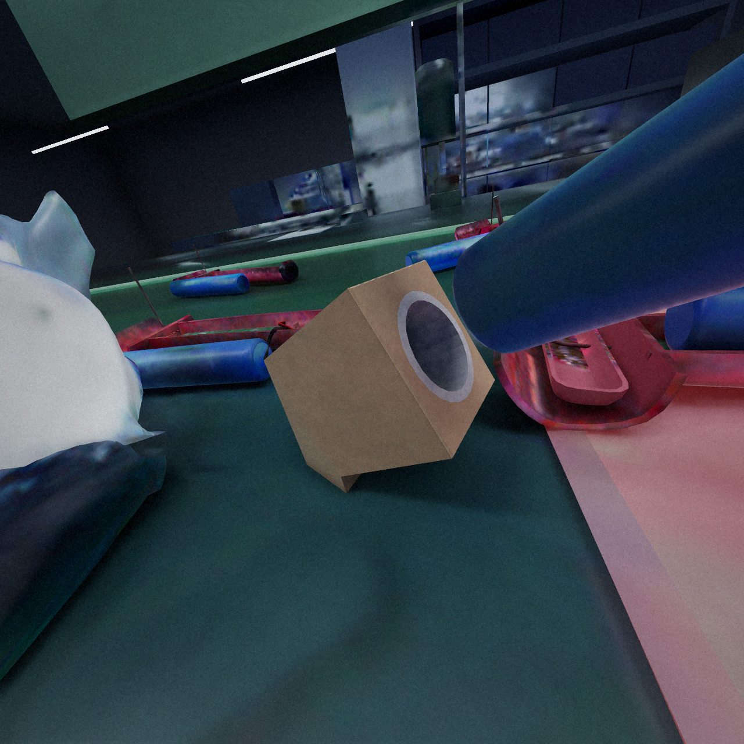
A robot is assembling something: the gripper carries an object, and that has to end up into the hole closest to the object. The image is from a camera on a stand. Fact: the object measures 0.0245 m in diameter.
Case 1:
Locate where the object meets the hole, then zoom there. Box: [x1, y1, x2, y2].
[294, 70, 744, 520]
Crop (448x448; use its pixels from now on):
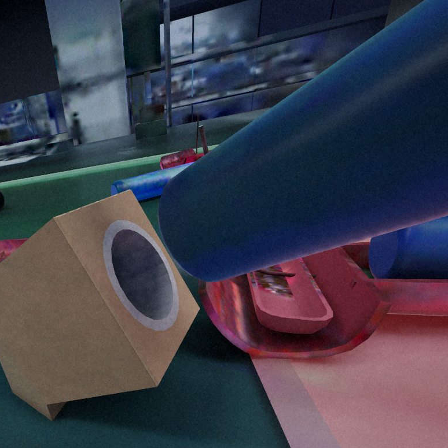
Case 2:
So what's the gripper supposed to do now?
Swing the object's back end 2.5° toward the top of the picture and 14.0° further from the camera, pivoting on its leading end. Move the object 4 mm toward the bottom of the picture and 1 mm further from the camera. Then guide it straight in.
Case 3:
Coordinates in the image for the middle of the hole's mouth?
[144, 273]
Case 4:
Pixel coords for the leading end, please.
[192, 231]
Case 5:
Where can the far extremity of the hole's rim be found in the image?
[163, 262]
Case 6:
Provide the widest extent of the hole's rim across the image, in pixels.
98 px
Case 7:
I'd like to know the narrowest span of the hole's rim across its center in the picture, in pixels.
49 px
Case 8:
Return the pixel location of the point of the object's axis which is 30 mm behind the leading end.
[369, 147]
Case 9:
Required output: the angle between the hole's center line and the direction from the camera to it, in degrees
61.0°
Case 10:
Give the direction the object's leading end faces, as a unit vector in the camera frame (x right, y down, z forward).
[-0.51, 0.21, 0.83]
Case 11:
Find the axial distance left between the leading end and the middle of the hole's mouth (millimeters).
16 mm
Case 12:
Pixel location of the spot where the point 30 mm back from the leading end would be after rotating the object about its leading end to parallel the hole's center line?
[368, 138]
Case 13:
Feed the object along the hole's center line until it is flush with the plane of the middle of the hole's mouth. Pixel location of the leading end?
[136, 261]
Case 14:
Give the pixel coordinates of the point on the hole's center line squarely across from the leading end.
[201, 245]
